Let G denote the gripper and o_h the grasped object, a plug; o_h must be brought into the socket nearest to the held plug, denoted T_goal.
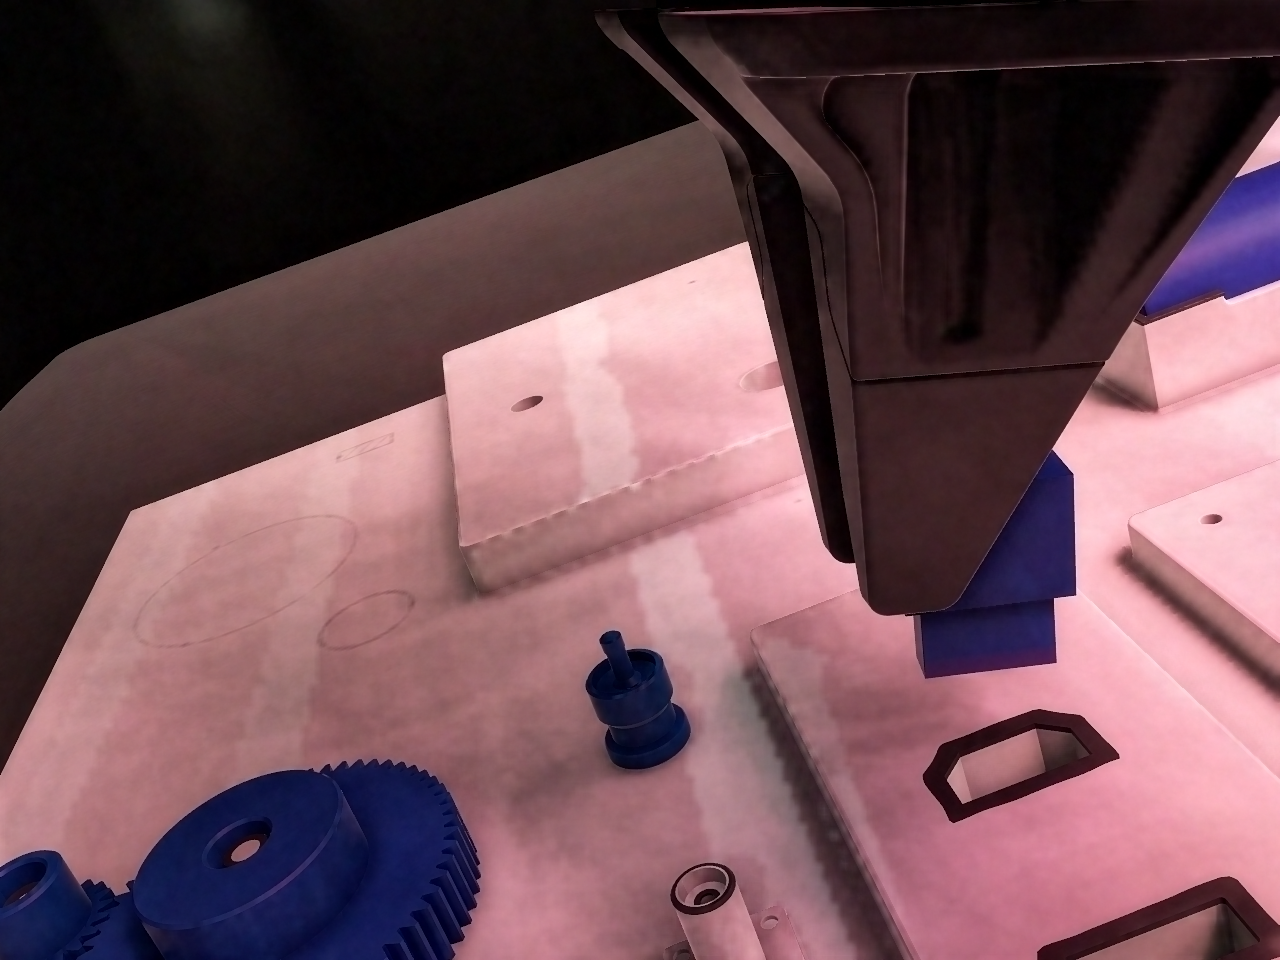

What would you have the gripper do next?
Swing the plug's upper end 10° to the left and 5° nearer to the camera, pivoting on its lower end. Move the plug 1.6 mm nearer to the camera. Then push it straight in.
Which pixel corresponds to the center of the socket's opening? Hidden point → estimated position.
(1011, 757)
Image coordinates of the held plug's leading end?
(983, 655)
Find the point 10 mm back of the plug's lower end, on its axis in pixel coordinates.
(979, 587)
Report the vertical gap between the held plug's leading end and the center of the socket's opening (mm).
16.0 mm
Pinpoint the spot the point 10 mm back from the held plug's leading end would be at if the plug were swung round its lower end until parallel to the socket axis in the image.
(967, 592)
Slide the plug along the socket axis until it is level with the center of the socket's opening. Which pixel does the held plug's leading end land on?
(1007, 750)
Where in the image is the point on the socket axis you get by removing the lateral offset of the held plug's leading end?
(987, 662)
